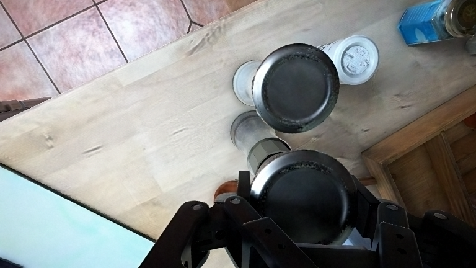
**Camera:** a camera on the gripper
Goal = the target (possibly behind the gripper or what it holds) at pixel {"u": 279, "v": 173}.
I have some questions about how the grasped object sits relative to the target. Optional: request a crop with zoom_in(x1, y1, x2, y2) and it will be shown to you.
zoom_in(230, 100, 390, 260)
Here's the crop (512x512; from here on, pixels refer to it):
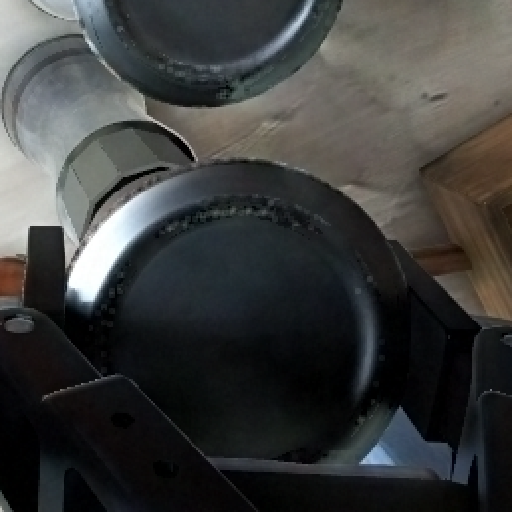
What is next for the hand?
Swing the grasped object's rear end 6 deg right and 12 deg down in the image, pivoting on its leading end. Then guide it straight on.
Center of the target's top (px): (158, 236)
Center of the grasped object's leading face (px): (176, 265)
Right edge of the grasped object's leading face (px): (274, 263)
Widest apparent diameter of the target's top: 157 px
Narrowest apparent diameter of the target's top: 141 px
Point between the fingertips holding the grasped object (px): (201, 262)
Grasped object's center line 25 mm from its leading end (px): (197, 290)
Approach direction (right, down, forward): [-0.09, -0.23, 0.97]
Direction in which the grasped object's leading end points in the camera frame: [0.01, -0.03, 1.00]
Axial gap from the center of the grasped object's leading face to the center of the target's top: 17.2 mm
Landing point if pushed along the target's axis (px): (158, 239)
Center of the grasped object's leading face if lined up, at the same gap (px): (176, 262)
